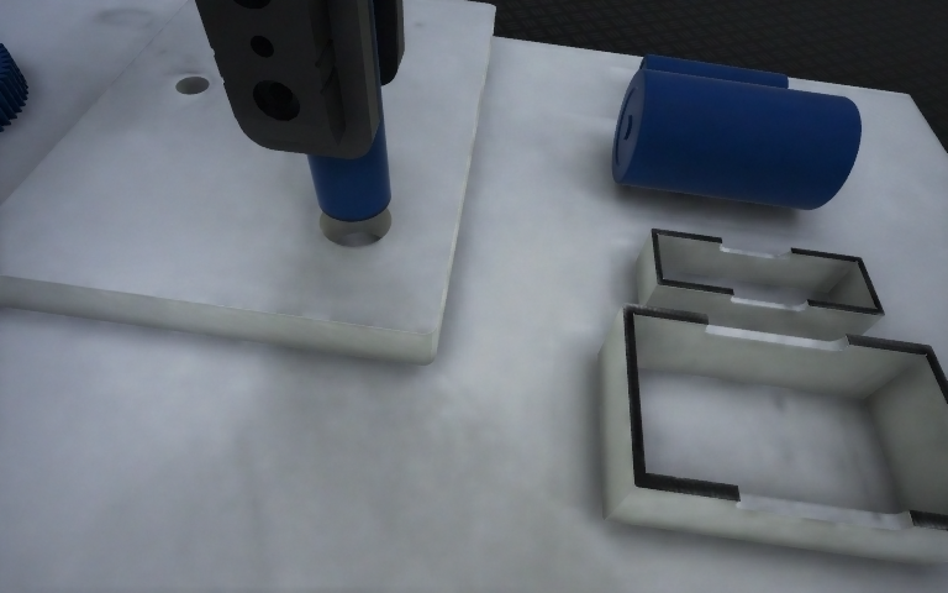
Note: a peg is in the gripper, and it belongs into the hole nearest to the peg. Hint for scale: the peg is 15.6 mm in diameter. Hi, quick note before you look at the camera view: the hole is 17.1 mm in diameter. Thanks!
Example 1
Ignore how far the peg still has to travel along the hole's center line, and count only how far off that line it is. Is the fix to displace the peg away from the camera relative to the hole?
Yes
